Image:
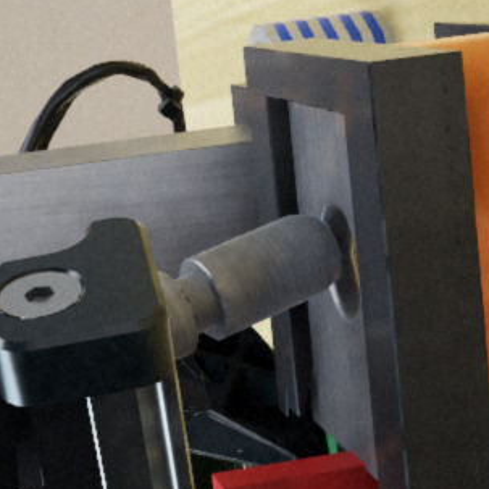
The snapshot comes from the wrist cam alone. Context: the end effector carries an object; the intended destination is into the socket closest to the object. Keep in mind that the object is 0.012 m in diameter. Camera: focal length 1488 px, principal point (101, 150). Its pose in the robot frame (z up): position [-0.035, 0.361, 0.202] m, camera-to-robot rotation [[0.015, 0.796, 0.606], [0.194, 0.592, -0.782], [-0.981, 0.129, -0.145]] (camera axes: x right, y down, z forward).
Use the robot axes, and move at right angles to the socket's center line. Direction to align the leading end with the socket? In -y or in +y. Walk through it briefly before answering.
Move down in the image ≈ 2.4 mm, along [0.73, 0.68, 0.00]
Move away from the camera ≈ -0.3 mm, along [0.68, -0.73, 0.00]
y: 2.4 × 0.68 + -0.3 × -0.73 = 1.9 mm
Answer: +y
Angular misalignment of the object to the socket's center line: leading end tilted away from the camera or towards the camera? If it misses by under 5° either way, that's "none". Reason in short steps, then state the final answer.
If it were straight, the object would be seen about 74° from end-on
It's seen about 61° from end-on
Its tail end leans 74 - 61 = 13° towards the camera, so its leading end points away from the camera
Answer: away
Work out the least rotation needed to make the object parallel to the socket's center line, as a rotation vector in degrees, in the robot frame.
[19, -1, 0]
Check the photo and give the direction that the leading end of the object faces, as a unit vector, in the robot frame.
[-0.01, -0.33, -0.94]
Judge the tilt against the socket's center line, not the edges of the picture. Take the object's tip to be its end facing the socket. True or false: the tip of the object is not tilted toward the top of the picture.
False
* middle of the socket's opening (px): (339, 261)
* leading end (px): (320, 247)
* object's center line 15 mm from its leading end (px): (233, 285)
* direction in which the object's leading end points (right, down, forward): [0.86, -0.33, 0.39]
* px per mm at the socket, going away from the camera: 2.0
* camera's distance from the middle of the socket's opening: 21.5 cm
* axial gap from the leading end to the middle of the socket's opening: 2.3 mm
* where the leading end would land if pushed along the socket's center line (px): (335, 245)
